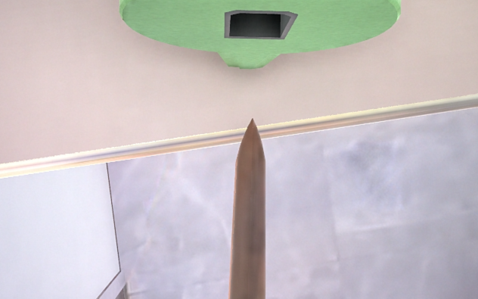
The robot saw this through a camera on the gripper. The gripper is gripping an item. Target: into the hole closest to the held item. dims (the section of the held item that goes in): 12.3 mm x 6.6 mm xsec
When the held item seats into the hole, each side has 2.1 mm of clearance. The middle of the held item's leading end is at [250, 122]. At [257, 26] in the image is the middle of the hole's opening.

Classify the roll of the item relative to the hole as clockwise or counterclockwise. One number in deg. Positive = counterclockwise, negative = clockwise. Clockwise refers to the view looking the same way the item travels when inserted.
0

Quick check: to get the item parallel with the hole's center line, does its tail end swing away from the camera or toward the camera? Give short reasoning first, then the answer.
Leading end at [250, 122]
30 mm back along its center line: [246, 276]
If it were straight, that would be at [248, 272]
The difference has a component of 4.3 px toward the camera
At about 1.44 px/mm, that's 4.3 / 1.44 = 3.0 mm
Its tail end leans asin(3.0 / 30) = 6° that way, so its leading end points away from the camera
Answer: Away

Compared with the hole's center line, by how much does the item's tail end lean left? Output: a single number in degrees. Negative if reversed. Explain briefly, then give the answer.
Leading end at [250, 122]
30 mm back along its center line: [246, 276]
If it were straight, that would be at [248, 272]
The difference has a component of 1.3 px left
At about 5.11 px/mm, that's 1.3 / 5.11 = 0.3 mm
Its tail end leans asin(0.3 / 30) = 1° that way, so its leading end points right
Answer: 1

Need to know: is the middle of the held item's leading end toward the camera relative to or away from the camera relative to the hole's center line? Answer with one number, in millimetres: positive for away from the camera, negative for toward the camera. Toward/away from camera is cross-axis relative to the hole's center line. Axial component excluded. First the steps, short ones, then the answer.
Leading end at [250, 122], hole at [257, 26]
Gap along the axis ≈ 18.3 mm
Pushed straight in, it lands at [252, 29]
Its miss has a component of 3.6 px away from the camera
Scale that way ≈ 1.37 px/mm
Offset = 3.6 / 1.37 = 2.6 mm
Answer: 2.6

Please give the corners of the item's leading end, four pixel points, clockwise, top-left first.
[248, 116], [256, 117], [252, 126], [245, 126]

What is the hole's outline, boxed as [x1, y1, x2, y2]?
[229, 12, 290, 37]

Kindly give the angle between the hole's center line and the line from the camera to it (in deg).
75°

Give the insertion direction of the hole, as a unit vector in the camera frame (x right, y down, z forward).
[0.02, -1.00, 0.00]
